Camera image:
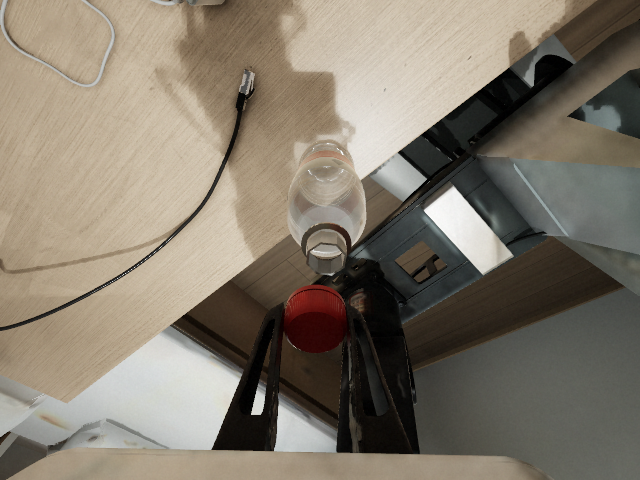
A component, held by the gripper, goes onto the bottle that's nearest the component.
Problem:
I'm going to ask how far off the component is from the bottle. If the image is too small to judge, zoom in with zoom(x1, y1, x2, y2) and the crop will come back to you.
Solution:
zoom(250, 210, 390, 350)
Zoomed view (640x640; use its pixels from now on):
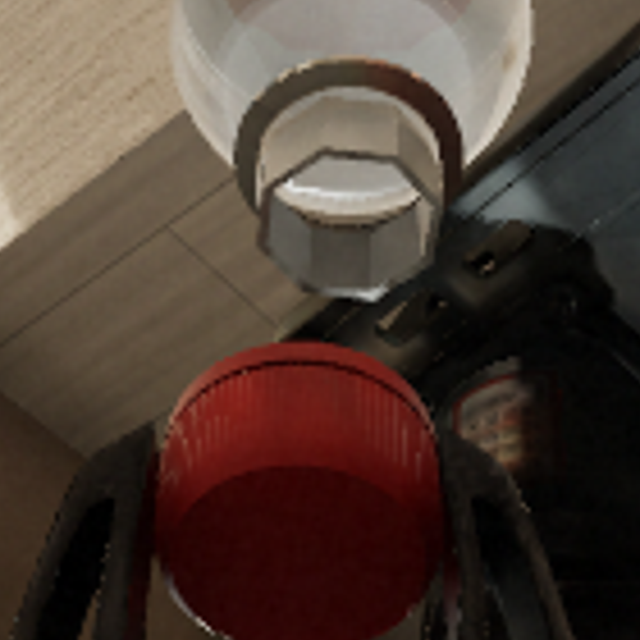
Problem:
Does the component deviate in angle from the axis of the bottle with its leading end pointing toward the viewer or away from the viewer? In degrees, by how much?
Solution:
Away, 4°
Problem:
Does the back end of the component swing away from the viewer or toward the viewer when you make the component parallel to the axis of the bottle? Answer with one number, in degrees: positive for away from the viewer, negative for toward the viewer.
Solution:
4
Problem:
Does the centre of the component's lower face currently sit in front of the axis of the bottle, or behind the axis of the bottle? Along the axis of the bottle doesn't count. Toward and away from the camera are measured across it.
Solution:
Behind
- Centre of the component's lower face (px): [300, 451]
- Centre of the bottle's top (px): [348, 226]
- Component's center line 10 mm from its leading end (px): [298, 514]
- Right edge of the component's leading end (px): [436, 454]
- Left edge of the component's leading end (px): [165, 448]
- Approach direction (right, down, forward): [0.02, -0.52, 0.85]
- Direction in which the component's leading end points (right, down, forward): [0.01, -0.45, 0.89]
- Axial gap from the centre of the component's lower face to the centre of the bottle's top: 34 mm
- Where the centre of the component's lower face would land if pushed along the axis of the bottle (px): [309, 271]
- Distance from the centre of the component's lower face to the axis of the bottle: 9 mm
